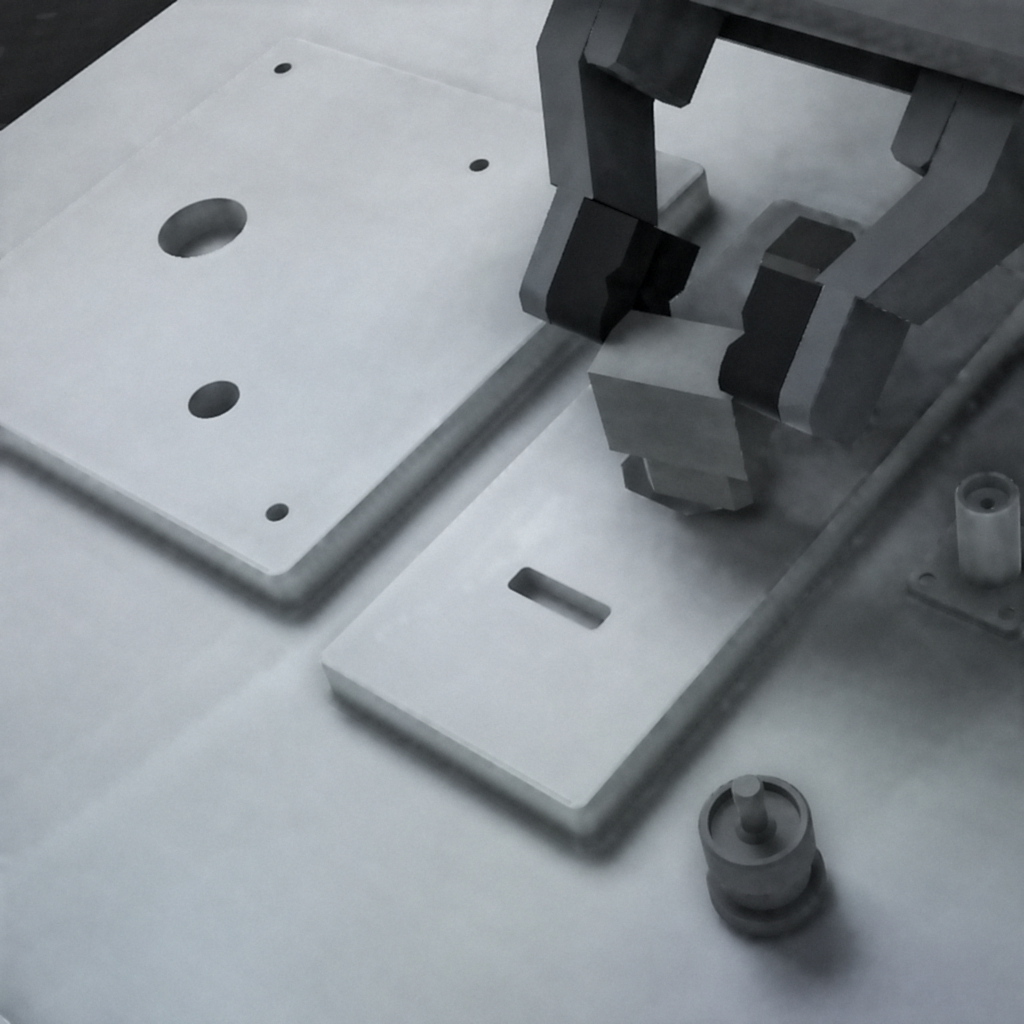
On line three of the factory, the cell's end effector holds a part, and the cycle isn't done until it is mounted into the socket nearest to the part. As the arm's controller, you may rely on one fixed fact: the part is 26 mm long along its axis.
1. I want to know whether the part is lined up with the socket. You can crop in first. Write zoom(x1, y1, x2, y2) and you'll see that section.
zoom(550, 240, 970, 660)
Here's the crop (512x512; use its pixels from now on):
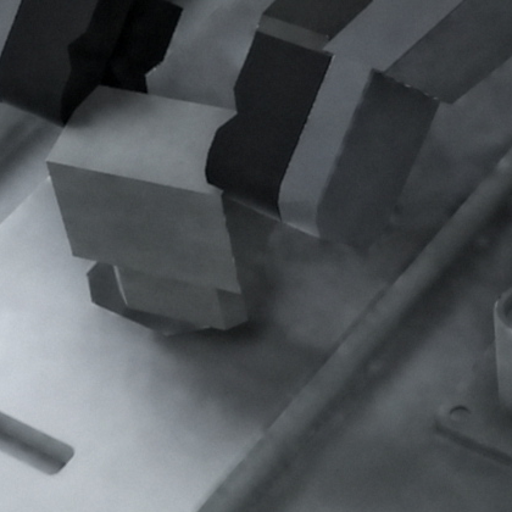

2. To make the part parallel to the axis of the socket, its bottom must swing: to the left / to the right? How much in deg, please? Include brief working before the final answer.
Bottom at (189, 293)
20 mm back along its center line: (162, 177)
If it were straight, that would be at (165, 169)
The difference has a component of 4.1 px to the left
At about 9.02 px/mm, that's 4.1 / 9.02 = 0.5 mm
Its top leans asin(0.5 / 20) = 1° that way, so its bottom points to the right
So: Left, 1 degree

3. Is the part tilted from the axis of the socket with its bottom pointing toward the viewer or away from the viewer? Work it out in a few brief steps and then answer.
Bottom at (189, 293)
20 mm back along its center line: (162, 177)
If it were straight, that would be at (165, 169)
The difference has a component of 6.6 px toward the viewer
At about 6.04 px/mm, that's 6.6 / 6.04 = 1.1 mm
Its top leans asin(1.1 / 20) = 3° that way, so its bottom points away from the viewer
So: Away

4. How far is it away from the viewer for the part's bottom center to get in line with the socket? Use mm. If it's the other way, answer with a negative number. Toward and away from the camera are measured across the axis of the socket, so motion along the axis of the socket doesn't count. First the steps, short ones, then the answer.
Bottom at (189, 293), socket at (153, 291)
Gap along the axis ≈ 4.4 mm
Pushed straight in, it lands at (194, 318)
Its miss has a component of 35.1 px toward the viewer
Scale that way ≈ 5.94 px/mm
Offset = 35.1 / 5.94 = 5.9 mm
So: 5.9

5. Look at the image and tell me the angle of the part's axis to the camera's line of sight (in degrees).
41 degrees

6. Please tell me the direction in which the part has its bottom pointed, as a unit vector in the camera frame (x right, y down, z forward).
[0.23, 0.63, 0.74]

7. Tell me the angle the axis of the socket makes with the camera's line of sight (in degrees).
45 degrees
